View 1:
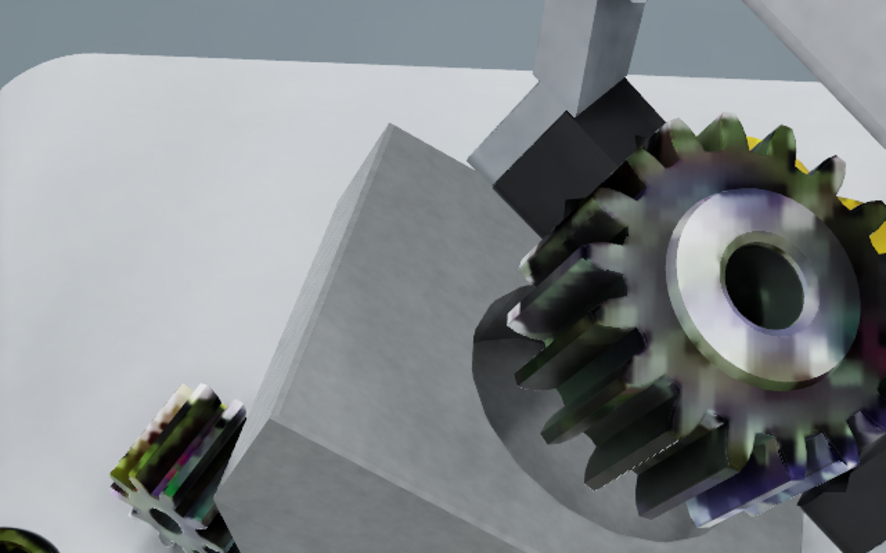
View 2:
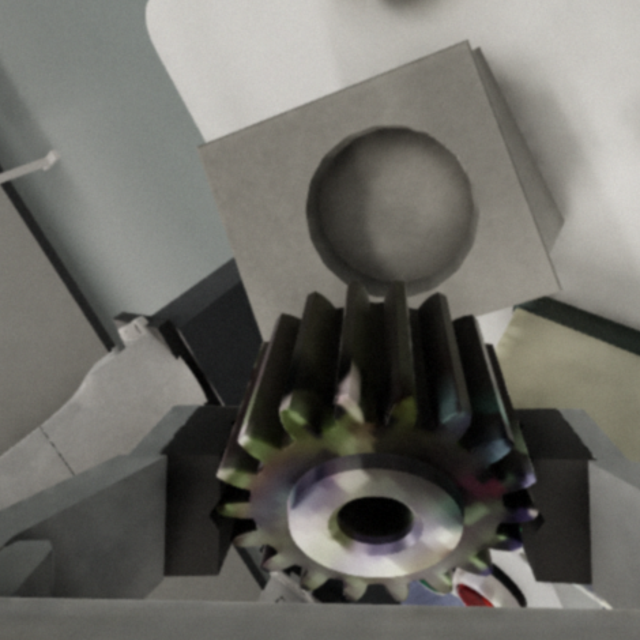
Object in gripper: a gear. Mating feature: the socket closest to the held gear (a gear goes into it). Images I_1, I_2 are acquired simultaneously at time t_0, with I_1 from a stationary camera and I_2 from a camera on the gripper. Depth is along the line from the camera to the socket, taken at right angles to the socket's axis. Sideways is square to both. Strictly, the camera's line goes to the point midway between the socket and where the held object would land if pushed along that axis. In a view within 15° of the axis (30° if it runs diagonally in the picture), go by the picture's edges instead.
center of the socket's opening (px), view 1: (610, 406)
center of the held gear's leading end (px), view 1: (673, 352)
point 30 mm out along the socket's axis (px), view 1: (710, 296)
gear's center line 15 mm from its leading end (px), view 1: (724, 315)
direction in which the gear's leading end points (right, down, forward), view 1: [-0.34, 0.36, 0.87]
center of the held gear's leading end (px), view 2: (377, 376)
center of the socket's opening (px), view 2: (389, 211)
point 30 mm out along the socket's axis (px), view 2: (377, 230)
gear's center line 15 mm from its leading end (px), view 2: (376, 448)
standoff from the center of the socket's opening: 39 mm
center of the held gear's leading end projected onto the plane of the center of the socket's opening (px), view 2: (393, 308)
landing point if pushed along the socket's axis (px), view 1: (536, 501)
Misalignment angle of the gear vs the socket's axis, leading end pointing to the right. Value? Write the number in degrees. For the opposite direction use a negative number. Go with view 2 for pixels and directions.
-13
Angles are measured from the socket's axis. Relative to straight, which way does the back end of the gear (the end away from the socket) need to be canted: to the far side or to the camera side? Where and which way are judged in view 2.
Camera side
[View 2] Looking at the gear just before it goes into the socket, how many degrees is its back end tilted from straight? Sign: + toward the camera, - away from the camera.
-17°
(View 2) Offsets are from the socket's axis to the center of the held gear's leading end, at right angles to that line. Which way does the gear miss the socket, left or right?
right
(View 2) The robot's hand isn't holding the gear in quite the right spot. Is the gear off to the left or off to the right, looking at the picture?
It's off to the right.
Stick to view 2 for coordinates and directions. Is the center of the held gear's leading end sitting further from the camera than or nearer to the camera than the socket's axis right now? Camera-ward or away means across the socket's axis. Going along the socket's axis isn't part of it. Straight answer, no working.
further
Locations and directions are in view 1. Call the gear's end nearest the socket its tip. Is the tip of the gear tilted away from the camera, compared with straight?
Yes
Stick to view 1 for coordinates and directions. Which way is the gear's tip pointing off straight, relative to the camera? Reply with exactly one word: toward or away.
away
